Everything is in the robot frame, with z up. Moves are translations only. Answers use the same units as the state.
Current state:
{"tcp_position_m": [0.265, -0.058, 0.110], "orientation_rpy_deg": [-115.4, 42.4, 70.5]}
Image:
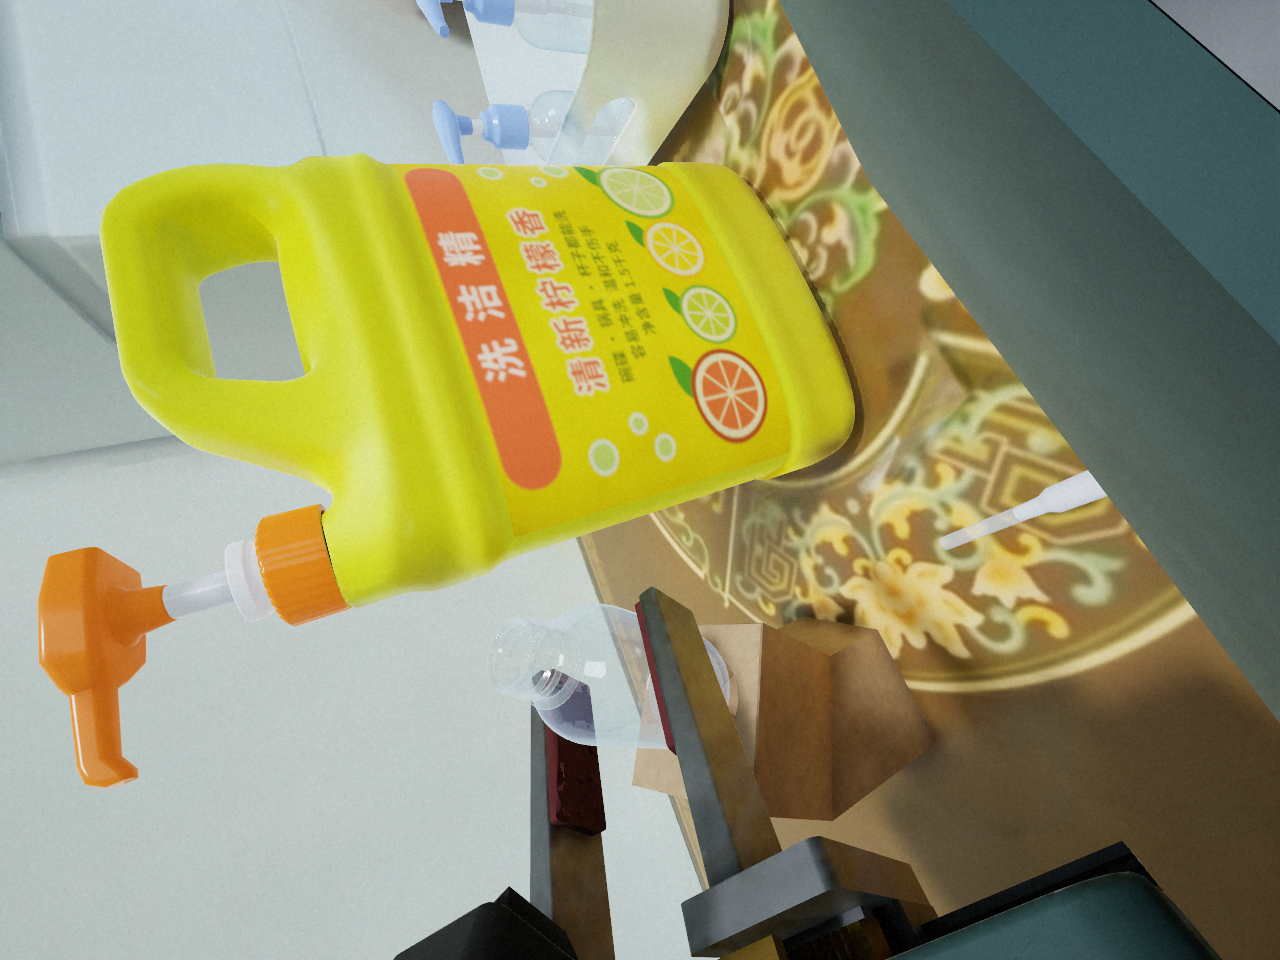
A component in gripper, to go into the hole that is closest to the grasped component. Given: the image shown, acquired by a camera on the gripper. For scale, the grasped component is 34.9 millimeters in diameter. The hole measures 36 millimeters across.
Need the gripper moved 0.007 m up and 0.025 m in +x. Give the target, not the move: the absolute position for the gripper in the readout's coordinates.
[0.290, -0.058, 0.117]
